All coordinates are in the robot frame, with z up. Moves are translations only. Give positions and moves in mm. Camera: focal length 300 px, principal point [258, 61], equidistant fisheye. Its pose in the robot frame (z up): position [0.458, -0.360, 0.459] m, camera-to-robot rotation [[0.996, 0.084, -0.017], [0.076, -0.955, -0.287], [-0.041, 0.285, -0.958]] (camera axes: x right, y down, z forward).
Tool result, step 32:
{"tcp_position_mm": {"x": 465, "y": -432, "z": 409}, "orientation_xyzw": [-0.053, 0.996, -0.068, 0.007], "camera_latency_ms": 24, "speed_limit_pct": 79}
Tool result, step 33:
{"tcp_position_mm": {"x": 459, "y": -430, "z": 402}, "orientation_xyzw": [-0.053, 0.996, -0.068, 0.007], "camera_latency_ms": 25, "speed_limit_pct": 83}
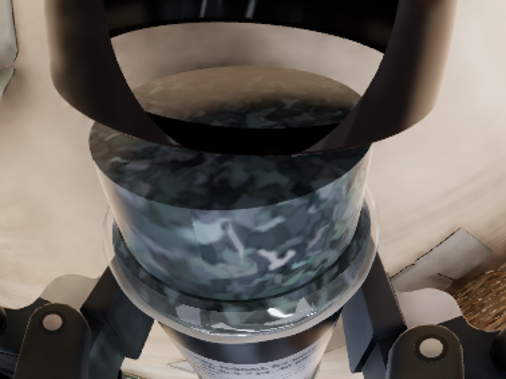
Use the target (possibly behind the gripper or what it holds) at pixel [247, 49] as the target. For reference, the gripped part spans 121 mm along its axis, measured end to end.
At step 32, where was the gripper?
{"x": 465, "y": -432, "z": 409}
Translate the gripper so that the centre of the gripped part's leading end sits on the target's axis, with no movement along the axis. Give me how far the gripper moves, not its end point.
{"x": 2, "y": 0, "z": 0}
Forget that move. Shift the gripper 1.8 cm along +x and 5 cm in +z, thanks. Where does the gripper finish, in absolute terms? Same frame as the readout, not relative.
{"x": 477, "y": -430, "z": 452}
